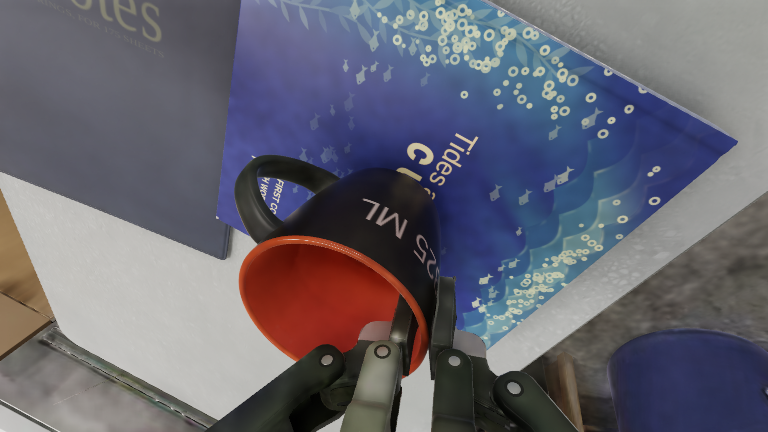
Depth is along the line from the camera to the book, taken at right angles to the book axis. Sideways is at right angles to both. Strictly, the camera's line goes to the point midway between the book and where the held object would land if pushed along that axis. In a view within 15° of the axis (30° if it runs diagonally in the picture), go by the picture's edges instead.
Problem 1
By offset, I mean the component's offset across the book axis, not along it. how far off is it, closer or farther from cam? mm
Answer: farther, 18.8 mm
